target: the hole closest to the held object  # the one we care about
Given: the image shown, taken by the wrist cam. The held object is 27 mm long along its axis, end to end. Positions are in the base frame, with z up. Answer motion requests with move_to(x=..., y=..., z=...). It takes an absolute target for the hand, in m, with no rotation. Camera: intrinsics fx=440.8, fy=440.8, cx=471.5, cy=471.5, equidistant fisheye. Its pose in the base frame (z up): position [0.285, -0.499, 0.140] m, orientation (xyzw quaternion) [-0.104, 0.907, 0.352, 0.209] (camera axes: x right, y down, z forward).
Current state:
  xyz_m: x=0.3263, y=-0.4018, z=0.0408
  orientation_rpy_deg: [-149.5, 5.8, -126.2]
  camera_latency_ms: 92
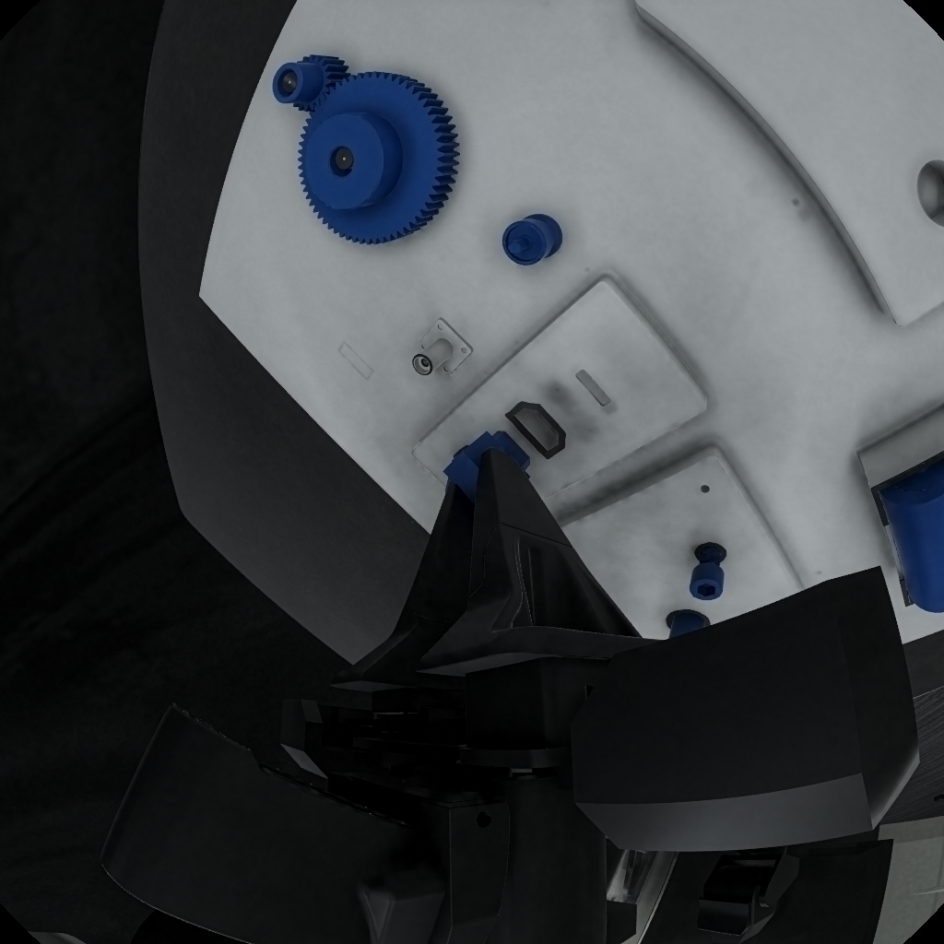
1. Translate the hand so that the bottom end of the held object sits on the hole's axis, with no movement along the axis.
move_to(x=0.3197, y=-0.4087, z=0.0408)
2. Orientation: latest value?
[-149.5, 5.8, -126.2]
